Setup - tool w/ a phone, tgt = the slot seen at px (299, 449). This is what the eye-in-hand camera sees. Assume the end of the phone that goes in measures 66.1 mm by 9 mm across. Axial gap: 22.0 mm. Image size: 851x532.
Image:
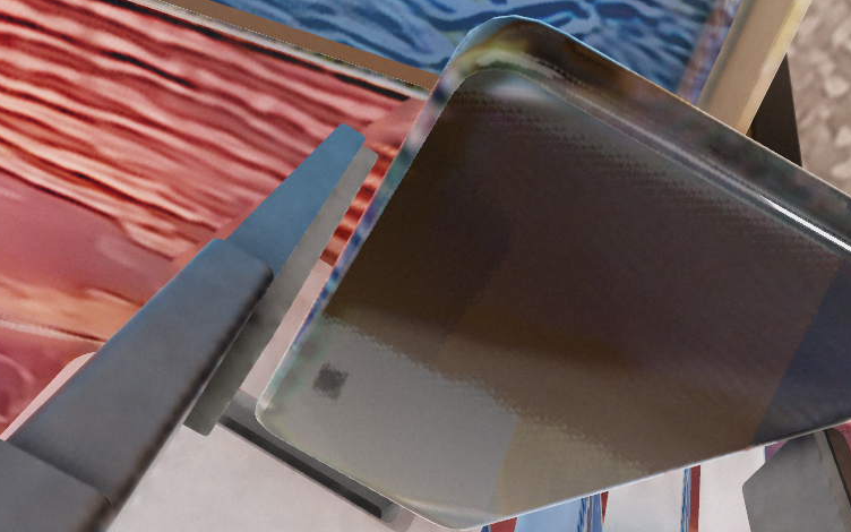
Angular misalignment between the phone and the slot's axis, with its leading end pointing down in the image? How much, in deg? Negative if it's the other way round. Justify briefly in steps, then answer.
Leading end at [359, 466]
50 mm back along its center line: [427, 417]
If it were straight, that would be at [427, 401]
The difference has a component of 15.2 px down in the image
At about 4.32 px/mm, that's 15.2 / 4.32 = 3.5 mm
Its tail end leans asin(3.5 / 50) = 4° that way, so its leading end points up in the image
Final answer: -4

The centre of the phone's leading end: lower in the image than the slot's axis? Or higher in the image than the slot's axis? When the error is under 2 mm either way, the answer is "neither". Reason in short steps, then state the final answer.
Leading end at [359, 466], slot at [299, 449]
Gap along the axis ≈ 22.0 mm
Pushed straight in, it lands at [336, 488]
Its miss has a component of 34.0 px down in the image
Scale that way ≈ 3.56 px/mm
Offset = 34.0 / 3.56 = 9.6 mm
Final answer: Lower

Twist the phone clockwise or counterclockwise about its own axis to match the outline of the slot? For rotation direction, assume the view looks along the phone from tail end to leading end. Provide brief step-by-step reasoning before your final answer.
Across its leading end, its midline runs from [270, 416] to [446, 514]
Matched to the slot, that would run from [272, 412] to [444, 518]
So it's rolled about 3° counterclockwise
Final answer: Clockwise

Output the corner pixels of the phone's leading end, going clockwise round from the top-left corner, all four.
[278, 401], [452, 499], [440, 529], [261, 430]

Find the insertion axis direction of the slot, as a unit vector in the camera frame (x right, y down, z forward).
[-0.43, 0.53, 0.73]

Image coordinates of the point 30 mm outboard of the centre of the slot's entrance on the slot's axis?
[328, 414]

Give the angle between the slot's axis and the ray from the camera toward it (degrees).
22

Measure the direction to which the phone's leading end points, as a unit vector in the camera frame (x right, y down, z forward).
[-0.43, 0.47, 0.77]

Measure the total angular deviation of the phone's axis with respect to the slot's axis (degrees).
4
